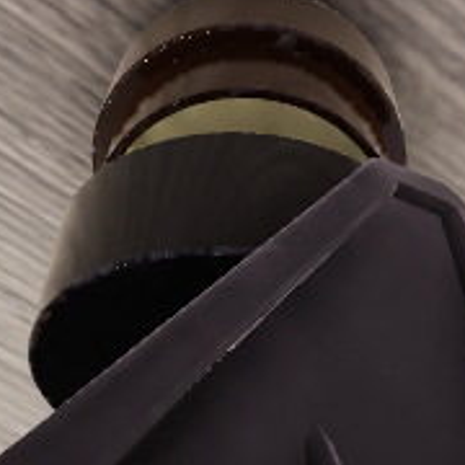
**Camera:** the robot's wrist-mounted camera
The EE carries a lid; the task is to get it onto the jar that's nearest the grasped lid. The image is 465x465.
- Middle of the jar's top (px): (245, 224)
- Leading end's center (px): (243, 261)
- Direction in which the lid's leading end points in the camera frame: [0.04, -0.61, 0.79]
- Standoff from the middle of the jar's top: 0.73 cm
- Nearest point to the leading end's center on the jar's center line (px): (243, 260)
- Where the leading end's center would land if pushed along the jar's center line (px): (245, 225)

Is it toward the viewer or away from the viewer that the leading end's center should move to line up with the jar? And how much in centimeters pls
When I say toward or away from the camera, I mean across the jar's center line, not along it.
0.01 cm toward

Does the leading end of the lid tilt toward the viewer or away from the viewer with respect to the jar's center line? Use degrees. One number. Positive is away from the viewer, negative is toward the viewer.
-15

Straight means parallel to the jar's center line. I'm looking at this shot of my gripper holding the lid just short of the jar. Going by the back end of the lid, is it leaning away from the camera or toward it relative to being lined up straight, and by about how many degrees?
Away from the camera, 15°
